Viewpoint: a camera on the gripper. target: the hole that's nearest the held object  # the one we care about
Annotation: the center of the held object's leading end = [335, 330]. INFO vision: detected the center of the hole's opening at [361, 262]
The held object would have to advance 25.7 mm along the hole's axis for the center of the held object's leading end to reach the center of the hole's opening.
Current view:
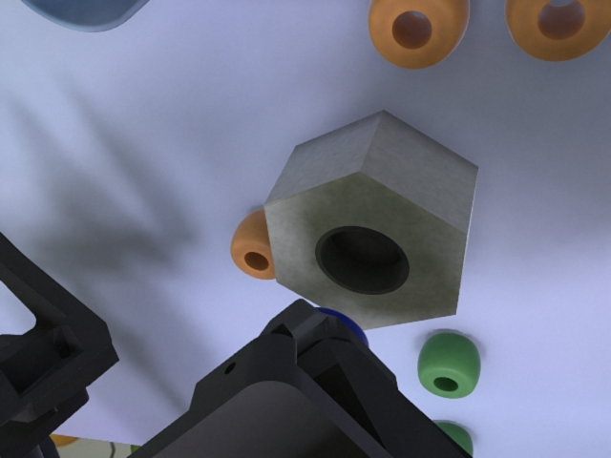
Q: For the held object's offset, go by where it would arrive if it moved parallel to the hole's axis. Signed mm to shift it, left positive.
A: -0.8 mm

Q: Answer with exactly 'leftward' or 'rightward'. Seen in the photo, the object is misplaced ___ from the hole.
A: leftward

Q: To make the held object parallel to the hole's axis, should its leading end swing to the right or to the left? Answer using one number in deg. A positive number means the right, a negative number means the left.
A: -9

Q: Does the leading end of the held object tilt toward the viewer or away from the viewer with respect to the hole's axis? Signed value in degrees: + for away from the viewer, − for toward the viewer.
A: -4

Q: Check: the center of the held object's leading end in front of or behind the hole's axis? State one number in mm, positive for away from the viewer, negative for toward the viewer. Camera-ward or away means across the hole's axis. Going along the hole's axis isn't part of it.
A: 7.5

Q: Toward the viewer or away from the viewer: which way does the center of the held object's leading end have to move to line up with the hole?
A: toward
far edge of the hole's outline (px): [352, 288]
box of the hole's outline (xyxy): [320, 230, 403, 291]
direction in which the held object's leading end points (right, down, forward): [0.45, -0.65, 0.61]
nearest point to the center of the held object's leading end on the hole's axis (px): [342, 318]
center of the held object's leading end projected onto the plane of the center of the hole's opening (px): [354, 274]
